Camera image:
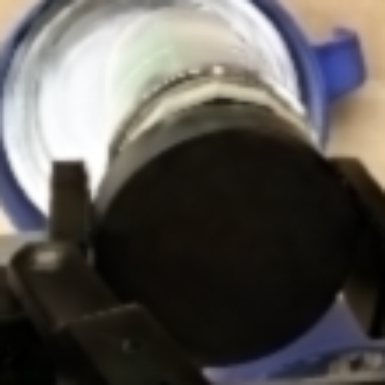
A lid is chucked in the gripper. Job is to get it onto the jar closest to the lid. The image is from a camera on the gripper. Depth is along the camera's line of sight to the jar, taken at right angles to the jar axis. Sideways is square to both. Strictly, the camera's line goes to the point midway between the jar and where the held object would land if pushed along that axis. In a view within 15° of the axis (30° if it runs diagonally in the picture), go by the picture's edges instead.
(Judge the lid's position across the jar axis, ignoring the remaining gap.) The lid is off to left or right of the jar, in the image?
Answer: Left
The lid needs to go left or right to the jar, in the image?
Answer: Right
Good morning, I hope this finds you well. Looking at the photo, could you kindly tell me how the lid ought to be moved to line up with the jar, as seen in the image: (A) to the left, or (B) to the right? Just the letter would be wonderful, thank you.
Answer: B
